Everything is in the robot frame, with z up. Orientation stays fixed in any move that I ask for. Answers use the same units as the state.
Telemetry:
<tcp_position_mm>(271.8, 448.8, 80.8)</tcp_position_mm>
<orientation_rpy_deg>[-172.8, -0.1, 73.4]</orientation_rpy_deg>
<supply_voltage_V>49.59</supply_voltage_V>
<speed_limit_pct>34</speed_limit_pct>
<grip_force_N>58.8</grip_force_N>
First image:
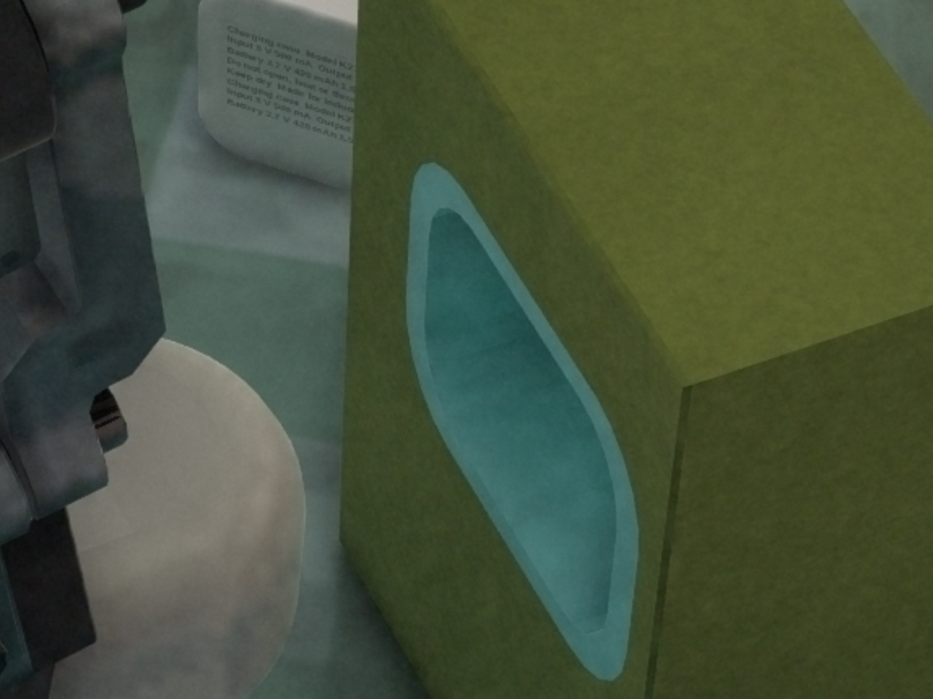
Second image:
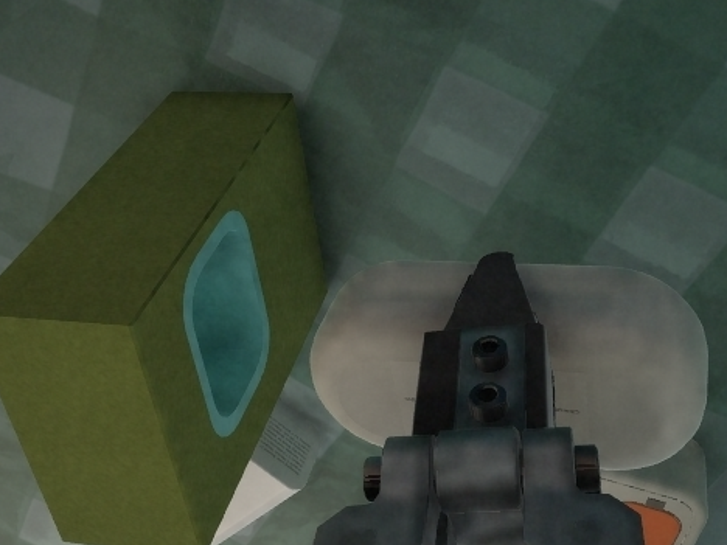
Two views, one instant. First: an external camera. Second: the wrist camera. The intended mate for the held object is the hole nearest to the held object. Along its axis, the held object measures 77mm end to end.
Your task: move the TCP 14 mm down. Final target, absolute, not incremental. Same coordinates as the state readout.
(271.8, 448.8, 66.8)

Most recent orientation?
[-172.8, -0.1, 73.4]
